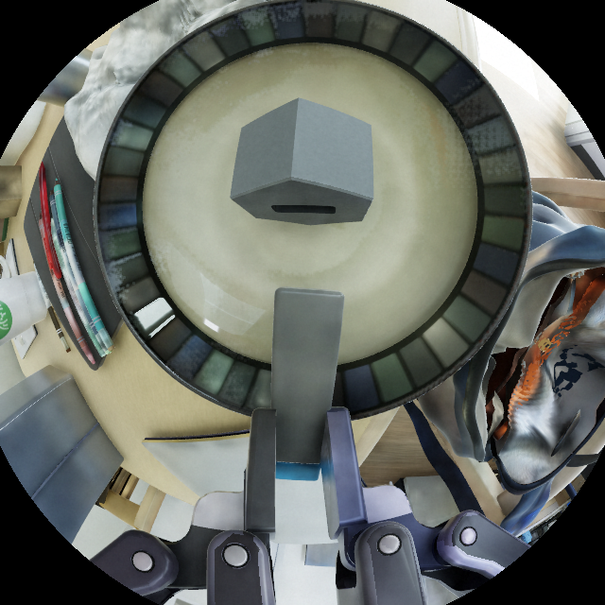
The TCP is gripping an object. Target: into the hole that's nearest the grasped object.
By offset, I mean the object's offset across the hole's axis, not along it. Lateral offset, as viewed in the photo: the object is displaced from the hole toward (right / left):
Right
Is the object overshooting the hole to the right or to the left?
right
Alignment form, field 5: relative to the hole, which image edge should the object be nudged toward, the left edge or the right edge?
Left edge
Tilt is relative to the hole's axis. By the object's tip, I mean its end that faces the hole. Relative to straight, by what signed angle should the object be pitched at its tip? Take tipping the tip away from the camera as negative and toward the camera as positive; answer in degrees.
-3.1°
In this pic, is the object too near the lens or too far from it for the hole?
Too near
